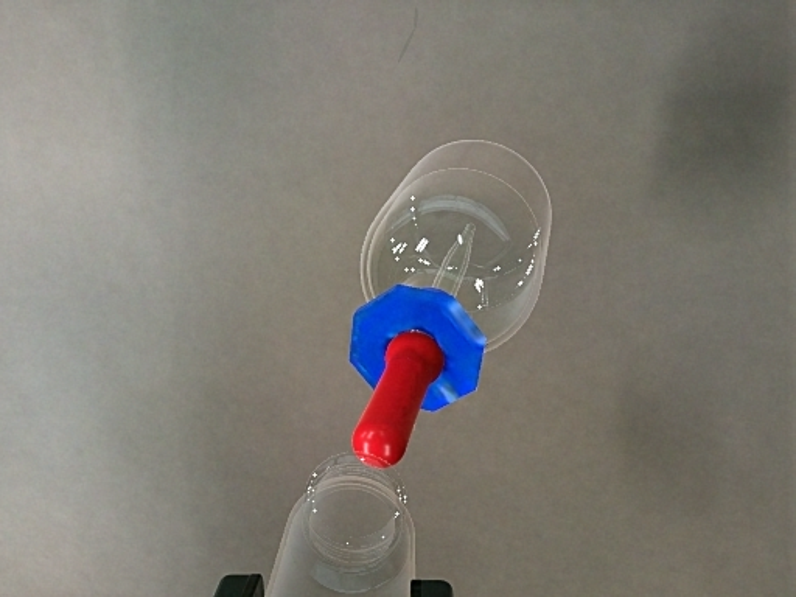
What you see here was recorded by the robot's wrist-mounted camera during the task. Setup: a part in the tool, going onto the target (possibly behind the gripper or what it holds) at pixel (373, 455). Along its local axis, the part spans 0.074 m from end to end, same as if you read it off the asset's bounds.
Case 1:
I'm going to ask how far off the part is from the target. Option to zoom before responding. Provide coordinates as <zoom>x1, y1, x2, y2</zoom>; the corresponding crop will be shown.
<zoom>240, 337, 500, 597</zoom>
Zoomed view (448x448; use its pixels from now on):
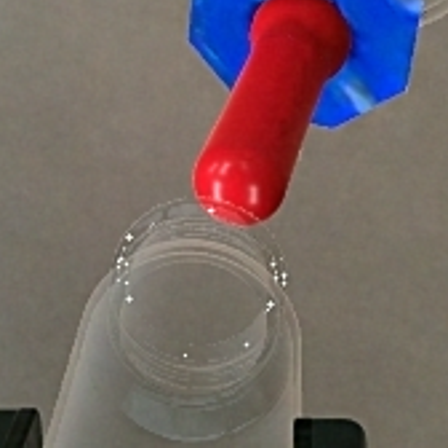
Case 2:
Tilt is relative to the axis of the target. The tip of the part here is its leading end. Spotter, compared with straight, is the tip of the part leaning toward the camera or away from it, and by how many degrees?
Away from the camera, 20°
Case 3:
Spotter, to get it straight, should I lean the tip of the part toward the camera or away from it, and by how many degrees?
Toward the camera, 20°
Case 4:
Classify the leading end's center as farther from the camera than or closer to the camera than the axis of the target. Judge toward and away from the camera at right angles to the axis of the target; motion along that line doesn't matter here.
farther
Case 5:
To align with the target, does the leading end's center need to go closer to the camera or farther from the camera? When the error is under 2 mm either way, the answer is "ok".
closer
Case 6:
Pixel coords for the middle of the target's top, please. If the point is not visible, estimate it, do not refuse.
[230, 204]
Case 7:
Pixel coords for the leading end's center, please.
[199, 278]
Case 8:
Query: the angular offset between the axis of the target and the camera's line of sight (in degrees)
41°
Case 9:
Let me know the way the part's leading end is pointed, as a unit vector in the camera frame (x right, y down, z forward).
[0.02, -0.21, 0.98]
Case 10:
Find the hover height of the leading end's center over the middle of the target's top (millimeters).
6.0 mm
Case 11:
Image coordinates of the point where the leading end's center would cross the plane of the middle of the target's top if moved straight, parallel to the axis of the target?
[211, 249]
